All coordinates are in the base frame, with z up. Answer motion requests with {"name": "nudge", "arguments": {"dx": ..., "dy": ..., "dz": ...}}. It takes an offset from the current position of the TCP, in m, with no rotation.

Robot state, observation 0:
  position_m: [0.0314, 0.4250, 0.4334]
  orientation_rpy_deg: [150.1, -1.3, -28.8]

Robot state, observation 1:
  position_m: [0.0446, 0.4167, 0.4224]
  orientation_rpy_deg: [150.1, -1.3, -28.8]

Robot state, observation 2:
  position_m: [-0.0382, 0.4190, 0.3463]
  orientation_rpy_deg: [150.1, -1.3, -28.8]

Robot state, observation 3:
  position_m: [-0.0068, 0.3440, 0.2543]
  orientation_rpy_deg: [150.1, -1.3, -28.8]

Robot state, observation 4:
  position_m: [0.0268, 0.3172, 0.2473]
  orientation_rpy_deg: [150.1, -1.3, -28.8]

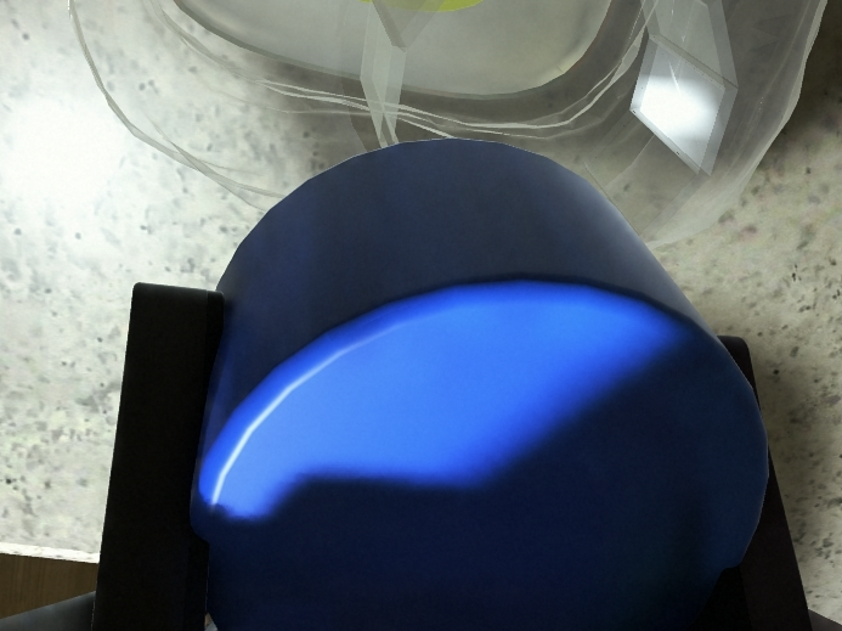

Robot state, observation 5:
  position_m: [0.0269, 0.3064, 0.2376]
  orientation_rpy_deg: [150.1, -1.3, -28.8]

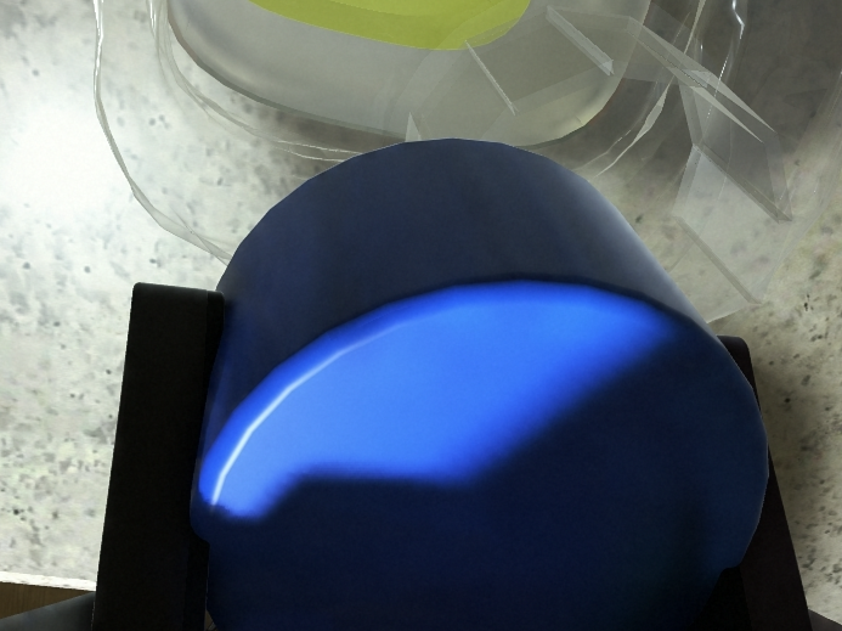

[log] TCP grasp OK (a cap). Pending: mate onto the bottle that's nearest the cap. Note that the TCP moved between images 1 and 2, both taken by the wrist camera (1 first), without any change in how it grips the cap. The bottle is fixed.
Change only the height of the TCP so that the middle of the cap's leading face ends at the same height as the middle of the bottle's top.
{"name": "nudge", "arguments": {"dx": 0.0000, "dy": 0.0000, "dz": -0.0053}}

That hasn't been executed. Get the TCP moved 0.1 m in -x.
{"name": "nudge", "arguments": {"dx": -0.1000, "dy": 0.0000, "dz": 0.0000}}
